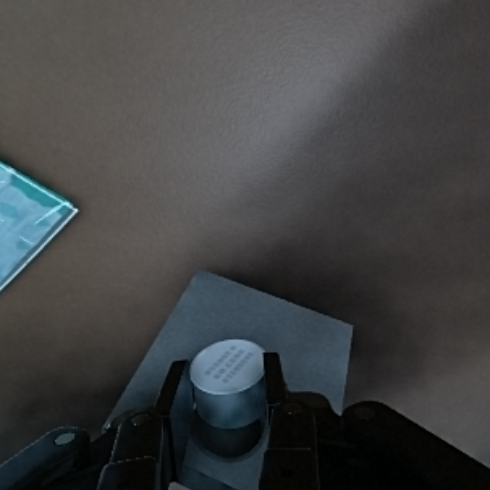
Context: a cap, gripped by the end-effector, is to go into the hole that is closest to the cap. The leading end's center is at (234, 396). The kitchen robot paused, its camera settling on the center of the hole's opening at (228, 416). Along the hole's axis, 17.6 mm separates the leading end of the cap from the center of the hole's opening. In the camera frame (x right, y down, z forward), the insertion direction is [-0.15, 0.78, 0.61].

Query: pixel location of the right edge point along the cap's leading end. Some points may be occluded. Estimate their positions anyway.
(271, 398)

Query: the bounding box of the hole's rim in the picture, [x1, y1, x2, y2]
[192, 380, 264, 457]

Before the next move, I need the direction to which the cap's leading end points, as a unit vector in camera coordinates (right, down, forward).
[0.12, 0.95, 0.29]

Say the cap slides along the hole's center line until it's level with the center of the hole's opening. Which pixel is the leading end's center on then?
(228, 416)

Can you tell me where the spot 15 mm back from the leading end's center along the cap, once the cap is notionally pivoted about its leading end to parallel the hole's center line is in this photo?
(239, 376)

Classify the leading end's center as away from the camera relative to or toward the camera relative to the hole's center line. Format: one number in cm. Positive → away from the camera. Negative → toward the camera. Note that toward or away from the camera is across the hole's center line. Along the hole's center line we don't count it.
0.0

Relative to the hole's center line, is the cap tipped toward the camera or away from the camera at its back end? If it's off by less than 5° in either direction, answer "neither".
Away

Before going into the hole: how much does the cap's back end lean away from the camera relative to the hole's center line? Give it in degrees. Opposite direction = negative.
17
